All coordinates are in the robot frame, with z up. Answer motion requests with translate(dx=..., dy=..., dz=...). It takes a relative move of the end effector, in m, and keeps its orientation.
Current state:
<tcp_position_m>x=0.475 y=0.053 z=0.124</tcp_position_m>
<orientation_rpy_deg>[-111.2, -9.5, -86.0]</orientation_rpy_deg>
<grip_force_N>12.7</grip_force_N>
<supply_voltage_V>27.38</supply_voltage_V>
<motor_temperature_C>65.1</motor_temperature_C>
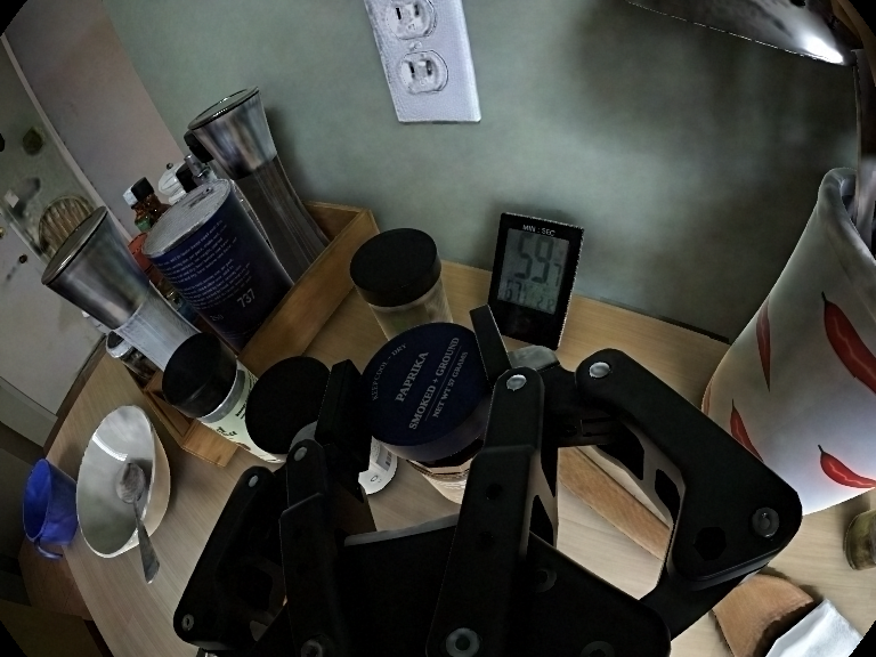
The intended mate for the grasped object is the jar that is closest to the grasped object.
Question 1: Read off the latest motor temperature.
65.1 C
